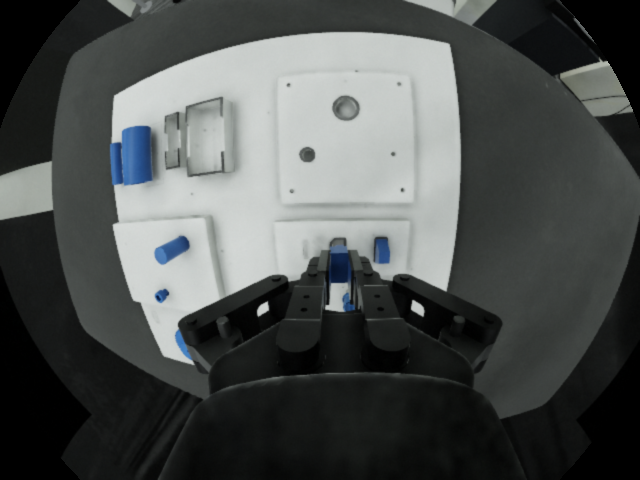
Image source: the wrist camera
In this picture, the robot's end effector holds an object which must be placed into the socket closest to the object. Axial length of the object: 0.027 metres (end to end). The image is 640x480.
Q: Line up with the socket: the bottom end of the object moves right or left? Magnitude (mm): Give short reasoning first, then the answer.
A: Leading end at (338, 255), socket at (338, 250)
Gap along the axis ≈ 19.4 mm
Pushed straight in, it lands at (338, 247)
Its miss has a component of 0.5 px right
Scale that way ≈ 1.18 px/mm
Offset = 0.5 / 1.18 = 0.4 mm
Answer: Left, 0.4 mm
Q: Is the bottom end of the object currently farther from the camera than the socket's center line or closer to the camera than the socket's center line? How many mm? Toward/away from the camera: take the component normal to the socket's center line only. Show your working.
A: Leading end at (338, 255), socket at (338, 250)
Gap along the axis ≈ 19.4 mm
Pushed straight in, it lands at (338, 247)
Its miss has a component of 2.8 px closer to the camera
Scale that way ≈ 1.11 px/mm
Offset = 2.8 / 1.11 = 2.5 mm
Answer: Closer, 2.5 mm
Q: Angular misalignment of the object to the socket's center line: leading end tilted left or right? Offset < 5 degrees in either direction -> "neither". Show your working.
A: Leading end at (338, 255)
20 mm back along its center line: (339, 264)
If it were straight, that would be at (338, 266)
The difference has a component of 0.6 px right
At about 1.45 px/mm, that's 0.6 / 1.45 = 0.4 mm
Its back end leans asin(0.4 / 20) = 1° that way, so its leading end points left
Answer: neither
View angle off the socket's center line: 19 degrees
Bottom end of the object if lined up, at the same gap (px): (337, 258)
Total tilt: 3 degrees
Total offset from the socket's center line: 2.5 mm
